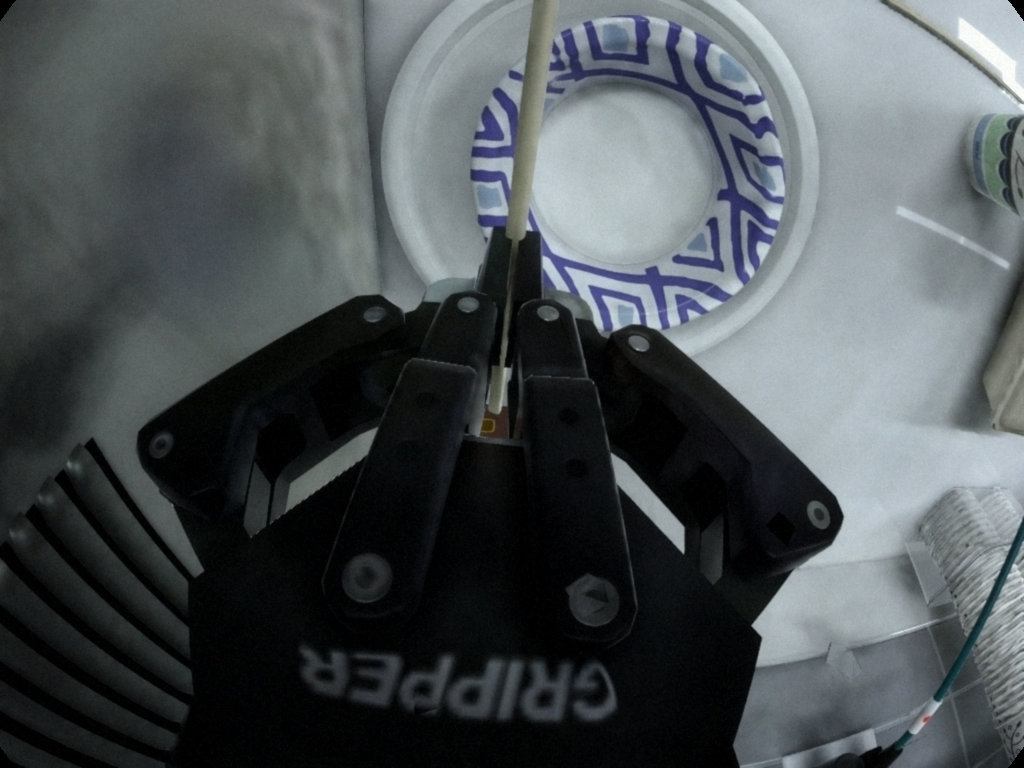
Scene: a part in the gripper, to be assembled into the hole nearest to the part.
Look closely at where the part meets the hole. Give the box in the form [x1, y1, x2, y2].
[440, 370, 540, 470]
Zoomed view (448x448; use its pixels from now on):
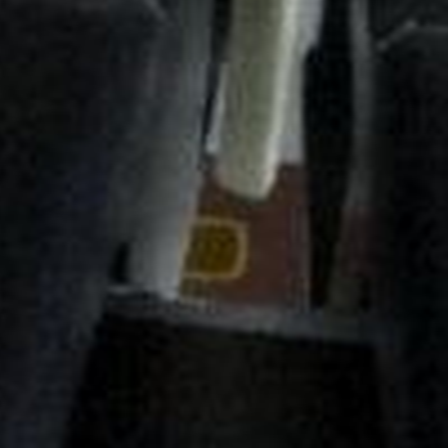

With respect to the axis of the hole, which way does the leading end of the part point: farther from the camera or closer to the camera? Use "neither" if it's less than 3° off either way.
neither

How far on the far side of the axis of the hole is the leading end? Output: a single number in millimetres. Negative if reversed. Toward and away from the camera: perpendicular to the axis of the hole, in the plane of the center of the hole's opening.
3.3

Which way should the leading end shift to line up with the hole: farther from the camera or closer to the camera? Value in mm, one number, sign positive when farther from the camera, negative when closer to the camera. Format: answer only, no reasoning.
-3.3

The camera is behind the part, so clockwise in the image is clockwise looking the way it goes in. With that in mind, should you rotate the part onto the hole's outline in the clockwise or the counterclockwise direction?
Rotate it in the counterclockwise direction.

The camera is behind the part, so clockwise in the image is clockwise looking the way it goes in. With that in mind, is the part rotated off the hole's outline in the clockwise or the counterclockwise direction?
It's rotated off in the clockwise direction.
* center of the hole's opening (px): [204, 248]
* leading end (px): [244, 177]
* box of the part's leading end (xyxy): [215, 154, 273, 200]
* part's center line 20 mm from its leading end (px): [253, 102]
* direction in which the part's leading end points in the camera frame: [-0.08, 0.45, 0.89]
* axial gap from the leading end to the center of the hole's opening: 15.7 mm
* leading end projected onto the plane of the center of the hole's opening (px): [237, 226]
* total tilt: 1°
